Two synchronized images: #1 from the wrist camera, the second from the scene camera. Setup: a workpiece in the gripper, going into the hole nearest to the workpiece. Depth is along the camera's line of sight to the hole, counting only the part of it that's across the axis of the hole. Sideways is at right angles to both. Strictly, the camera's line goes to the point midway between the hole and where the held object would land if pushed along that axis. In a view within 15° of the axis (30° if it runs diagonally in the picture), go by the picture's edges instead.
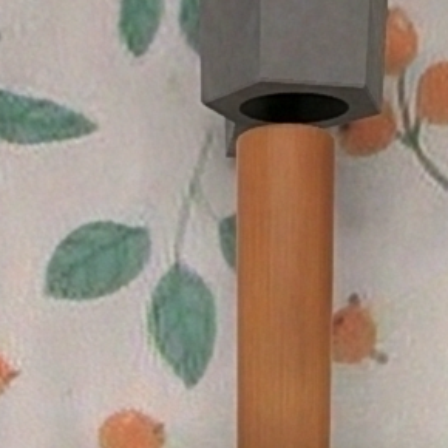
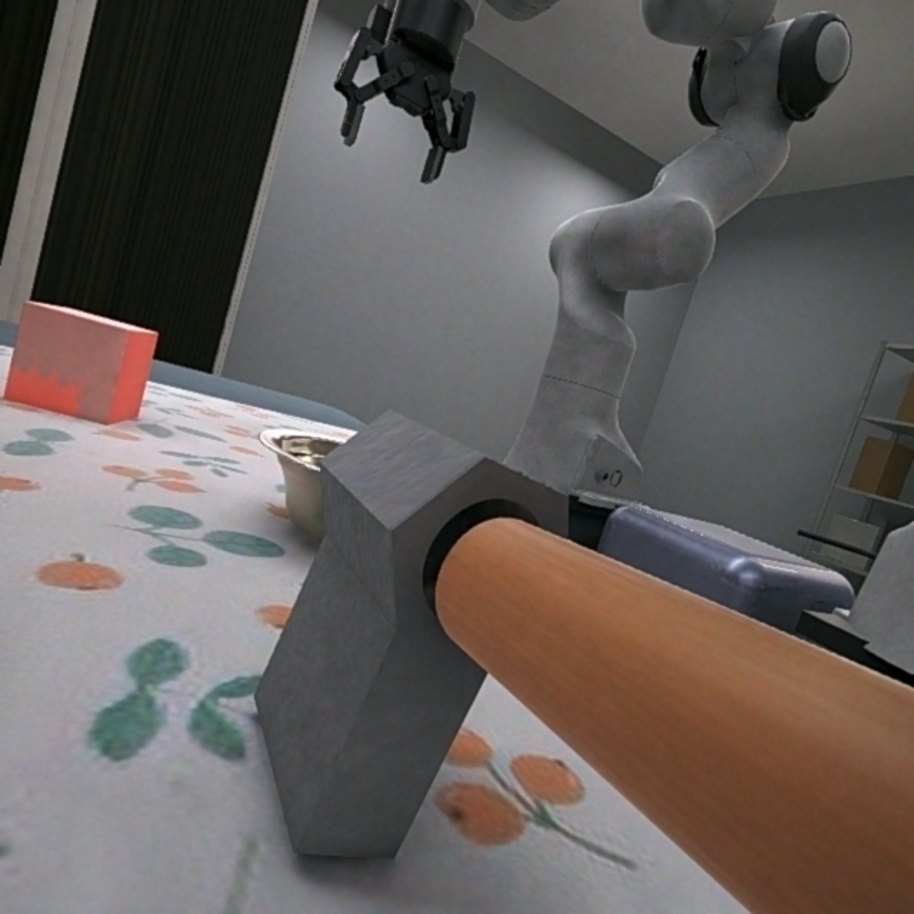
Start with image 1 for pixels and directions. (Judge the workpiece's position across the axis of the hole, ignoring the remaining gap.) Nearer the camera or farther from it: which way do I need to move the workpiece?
Nearer the camera.

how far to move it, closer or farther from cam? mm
closer, 1.0 mm

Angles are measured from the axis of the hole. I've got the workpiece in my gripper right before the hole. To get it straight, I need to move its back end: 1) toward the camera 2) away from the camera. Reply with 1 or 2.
2

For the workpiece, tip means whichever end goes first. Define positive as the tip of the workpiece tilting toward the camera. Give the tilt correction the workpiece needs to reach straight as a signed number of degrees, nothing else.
5

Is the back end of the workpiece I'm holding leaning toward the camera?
Yes.

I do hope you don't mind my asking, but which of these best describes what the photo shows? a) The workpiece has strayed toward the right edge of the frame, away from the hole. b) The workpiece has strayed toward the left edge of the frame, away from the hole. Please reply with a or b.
b

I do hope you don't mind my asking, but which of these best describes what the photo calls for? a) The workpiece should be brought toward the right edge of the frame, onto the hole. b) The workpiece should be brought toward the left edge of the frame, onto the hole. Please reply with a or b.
a
